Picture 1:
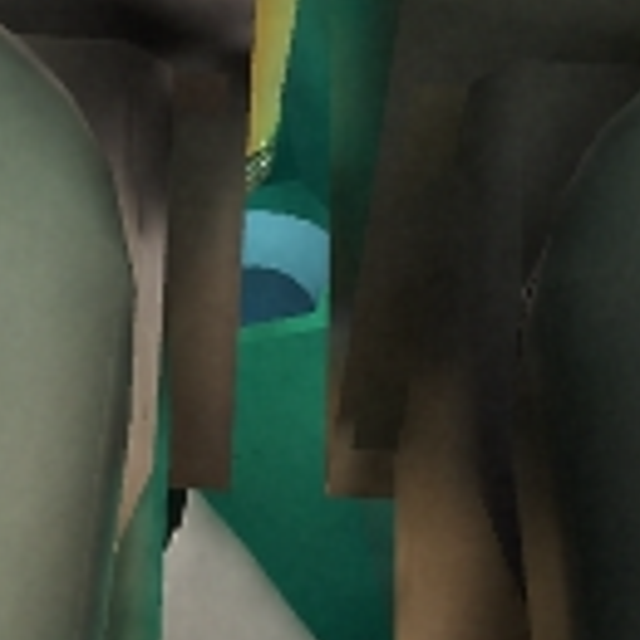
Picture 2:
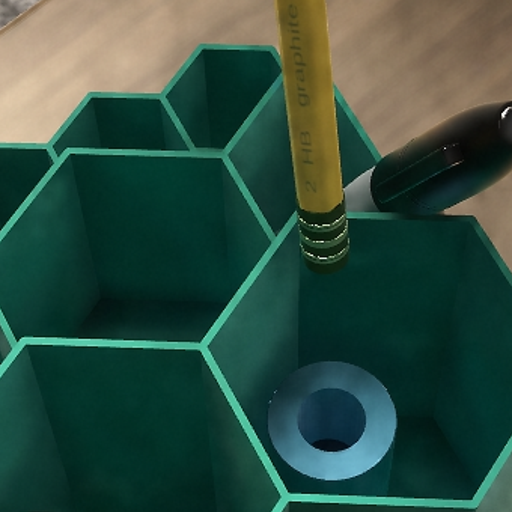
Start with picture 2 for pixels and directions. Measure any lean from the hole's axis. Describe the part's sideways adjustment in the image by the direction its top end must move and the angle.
Right, 6°
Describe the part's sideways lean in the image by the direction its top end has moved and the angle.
Left, 6°
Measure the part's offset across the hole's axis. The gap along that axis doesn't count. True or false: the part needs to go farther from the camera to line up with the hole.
False
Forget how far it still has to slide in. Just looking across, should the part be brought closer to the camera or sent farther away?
closer
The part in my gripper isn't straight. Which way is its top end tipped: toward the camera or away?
Away from the camera.
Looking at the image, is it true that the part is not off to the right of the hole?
Yes
